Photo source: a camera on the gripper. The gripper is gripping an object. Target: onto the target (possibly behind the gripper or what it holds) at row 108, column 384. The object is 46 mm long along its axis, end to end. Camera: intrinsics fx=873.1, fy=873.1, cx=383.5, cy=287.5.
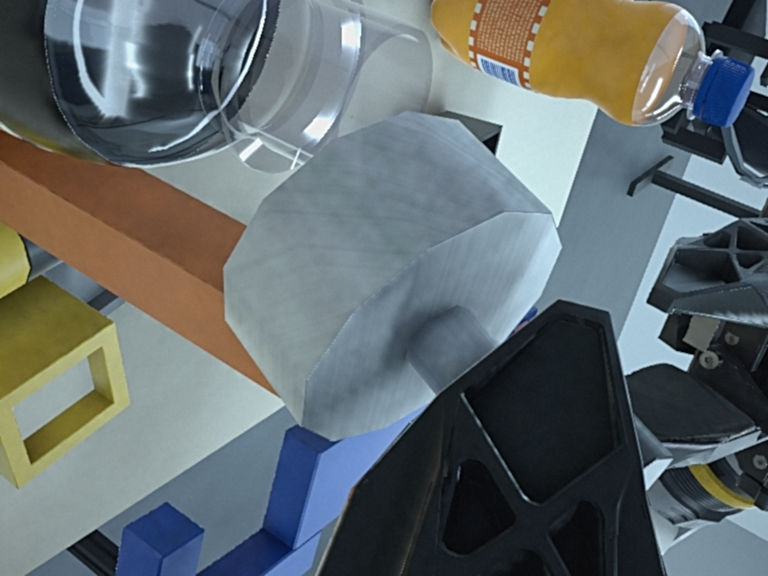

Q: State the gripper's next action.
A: Swing the object's tail end 19 deg toward the top of the picture and 6 deg further from the camera, pivoting on its leading end. Move the object 17.2 mm toward the top of the picture and 12.4 mm further from the camera. Then guide it straight on.
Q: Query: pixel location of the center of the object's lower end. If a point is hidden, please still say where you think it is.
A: (353, 234)
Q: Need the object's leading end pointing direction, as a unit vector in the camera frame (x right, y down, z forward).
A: [-0.58, -0.69, 0.44]
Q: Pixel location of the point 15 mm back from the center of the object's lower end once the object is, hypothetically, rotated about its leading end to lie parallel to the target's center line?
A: (450, 283)
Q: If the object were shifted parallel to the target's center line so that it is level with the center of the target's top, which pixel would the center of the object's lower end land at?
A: (292, 203)
